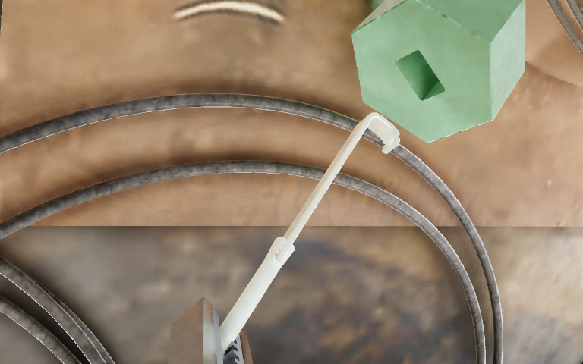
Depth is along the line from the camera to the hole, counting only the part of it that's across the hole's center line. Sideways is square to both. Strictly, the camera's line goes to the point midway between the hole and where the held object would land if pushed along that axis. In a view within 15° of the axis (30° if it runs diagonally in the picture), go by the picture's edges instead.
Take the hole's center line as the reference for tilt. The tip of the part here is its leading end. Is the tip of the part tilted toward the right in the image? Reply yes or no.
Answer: no
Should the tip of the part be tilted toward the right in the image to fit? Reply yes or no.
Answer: yes
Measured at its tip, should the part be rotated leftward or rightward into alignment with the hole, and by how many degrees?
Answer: Rightward, 6°
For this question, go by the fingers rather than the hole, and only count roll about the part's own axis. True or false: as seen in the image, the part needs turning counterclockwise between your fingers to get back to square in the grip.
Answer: False
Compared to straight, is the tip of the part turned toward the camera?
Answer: Yes
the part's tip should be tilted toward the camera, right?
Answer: no
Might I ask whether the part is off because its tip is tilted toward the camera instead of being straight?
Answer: Yes
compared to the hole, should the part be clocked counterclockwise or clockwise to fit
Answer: clockwise
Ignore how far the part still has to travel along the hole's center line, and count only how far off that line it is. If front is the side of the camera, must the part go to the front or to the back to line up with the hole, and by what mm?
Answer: To the front, 2.0 mm.
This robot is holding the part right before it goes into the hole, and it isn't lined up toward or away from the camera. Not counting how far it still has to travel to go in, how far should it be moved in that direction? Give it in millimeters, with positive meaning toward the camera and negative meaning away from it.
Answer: +2.0 mm
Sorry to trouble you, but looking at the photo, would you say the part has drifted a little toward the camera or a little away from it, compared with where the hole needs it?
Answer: away
